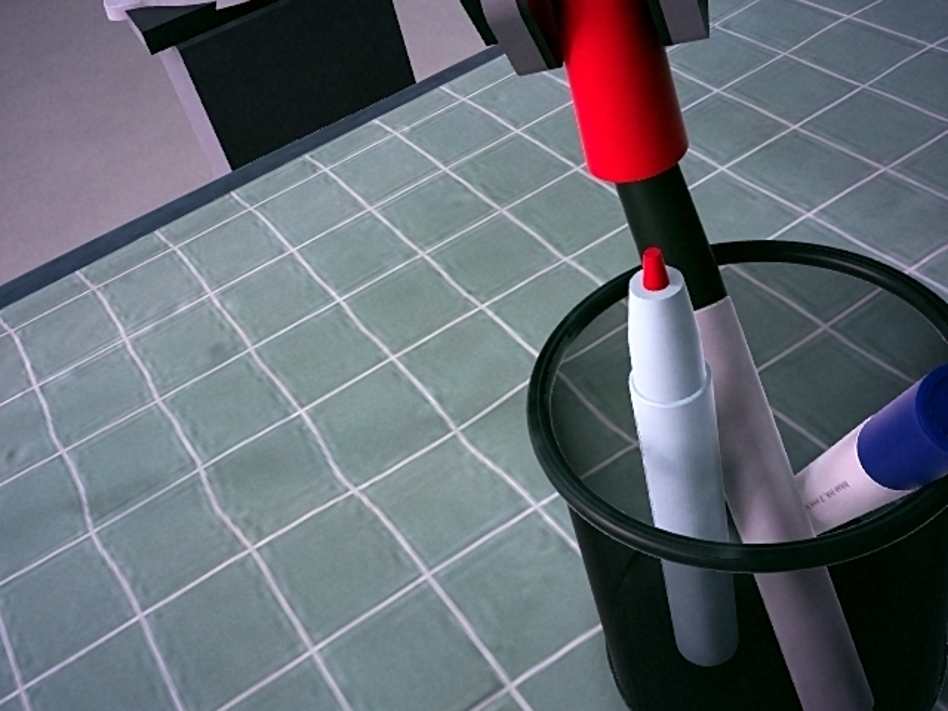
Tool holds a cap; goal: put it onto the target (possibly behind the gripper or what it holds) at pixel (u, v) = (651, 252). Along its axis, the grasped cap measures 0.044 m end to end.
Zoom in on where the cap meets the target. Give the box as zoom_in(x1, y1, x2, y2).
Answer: zoom_in(410, 0, 810, 400)
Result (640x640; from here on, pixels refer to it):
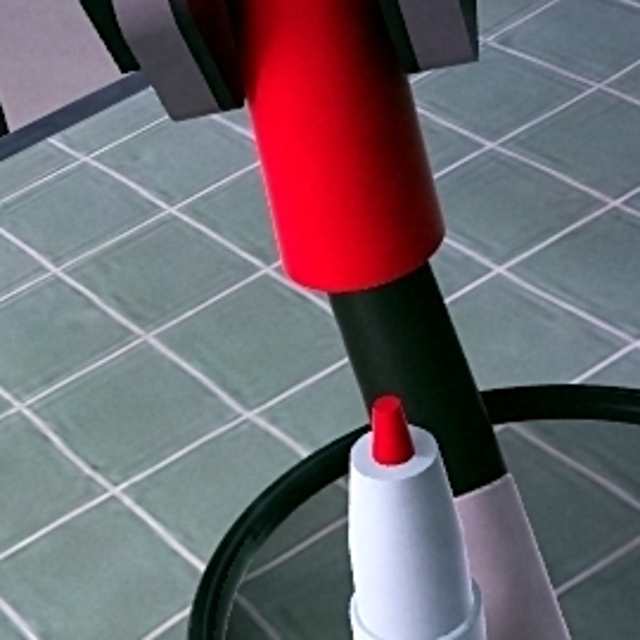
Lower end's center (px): [363, 246]
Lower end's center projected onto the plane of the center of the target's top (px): [386, 404]
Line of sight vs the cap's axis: 60°
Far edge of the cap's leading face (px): [358, 206]
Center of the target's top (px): [386, 404]

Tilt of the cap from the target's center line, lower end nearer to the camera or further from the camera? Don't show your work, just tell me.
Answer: Nearer
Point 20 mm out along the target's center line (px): [365, 254]
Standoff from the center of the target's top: 21 mm
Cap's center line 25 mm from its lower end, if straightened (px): [331, 23]
